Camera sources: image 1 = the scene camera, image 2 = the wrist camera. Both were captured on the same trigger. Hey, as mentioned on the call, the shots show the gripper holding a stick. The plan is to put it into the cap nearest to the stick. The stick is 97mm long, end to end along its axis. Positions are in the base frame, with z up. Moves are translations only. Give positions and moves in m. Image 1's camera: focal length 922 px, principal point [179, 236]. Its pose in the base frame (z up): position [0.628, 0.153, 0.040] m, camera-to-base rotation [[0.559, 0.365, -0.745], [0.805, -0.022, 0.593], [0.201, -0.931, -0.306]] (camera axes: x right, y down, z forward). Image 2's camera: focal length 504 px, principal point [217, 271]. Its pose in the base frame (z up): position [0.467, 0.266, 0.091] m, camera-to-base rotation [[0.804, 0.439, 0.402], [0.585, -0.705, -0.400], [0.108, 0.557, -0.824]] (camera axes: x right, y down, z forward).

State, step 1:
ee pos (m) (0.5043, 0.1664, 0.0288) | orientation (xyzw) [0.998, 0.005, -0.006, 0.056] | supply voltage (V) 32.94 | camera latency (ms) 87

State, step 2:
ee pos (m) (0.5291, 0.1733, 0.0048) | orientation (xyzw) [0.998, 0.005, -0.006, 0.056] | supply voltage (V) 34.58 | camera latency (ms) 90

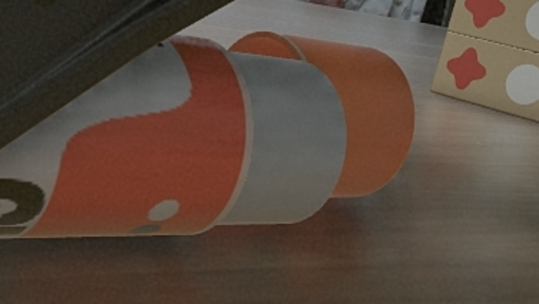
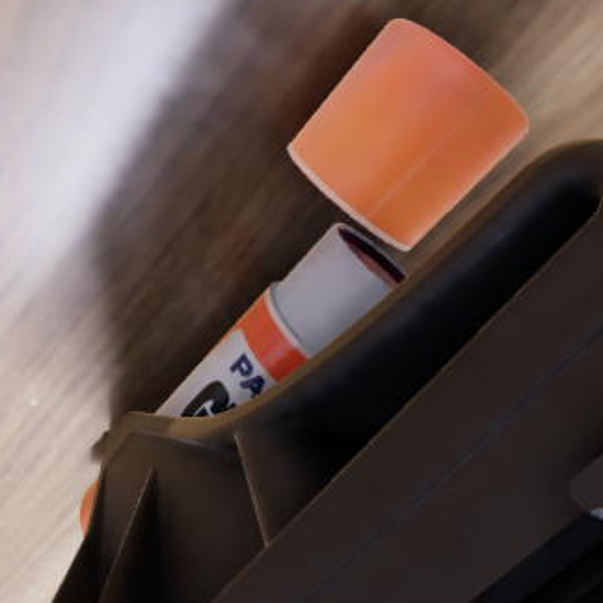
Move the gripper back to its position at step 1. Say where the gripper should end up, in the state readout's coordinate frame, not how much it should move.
(0.5043, 0.1664, 0.0288)
